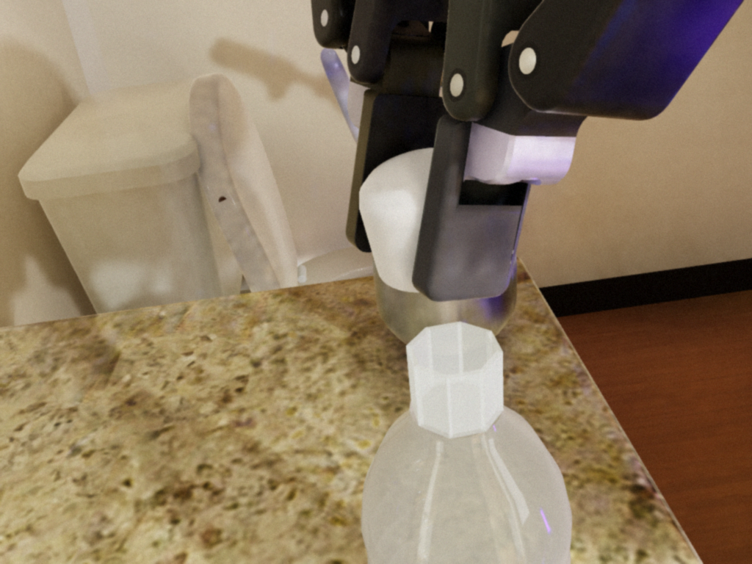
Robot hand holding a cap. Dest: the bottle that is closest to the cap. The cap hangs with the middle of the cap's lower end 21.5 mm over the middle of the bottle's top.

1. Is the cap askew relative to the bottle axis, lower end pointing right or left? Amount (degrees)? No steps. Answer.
9° right
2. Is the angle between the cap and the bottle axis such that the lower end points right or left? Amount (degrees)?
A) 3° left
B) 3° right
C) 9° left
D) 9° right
D
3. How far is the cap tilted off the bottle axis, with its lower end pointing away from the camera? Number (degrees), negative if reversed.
4
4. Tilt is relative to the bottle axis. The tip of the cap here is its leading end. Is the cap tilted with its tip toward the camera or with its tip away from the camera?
It's tilted 4° with its tip away from the camera.
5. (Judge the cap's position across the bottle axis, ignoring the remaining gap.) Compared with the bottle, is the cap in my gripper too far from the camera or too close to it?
It's too far from the camera.
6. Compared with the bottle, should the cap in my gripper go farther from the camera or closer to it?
It should go closer to the camera.
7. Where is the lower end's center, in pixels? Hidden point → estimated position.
(436, 256)
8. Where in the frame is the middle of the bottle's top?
(453, 348)
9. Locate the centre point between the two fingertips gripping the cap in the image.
(423, 268)
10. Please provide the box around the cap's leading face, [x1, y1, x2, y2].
[377, 224, 496, 293]
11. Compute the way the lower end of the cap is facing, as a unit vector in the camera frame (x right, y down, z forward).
[0.25, 0.81, 0.54]
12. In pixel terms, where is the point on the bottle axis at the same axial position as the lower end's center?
(449, 271)
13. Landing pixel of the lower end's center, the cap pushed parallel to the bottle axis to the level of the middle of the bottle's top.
(441, 332)
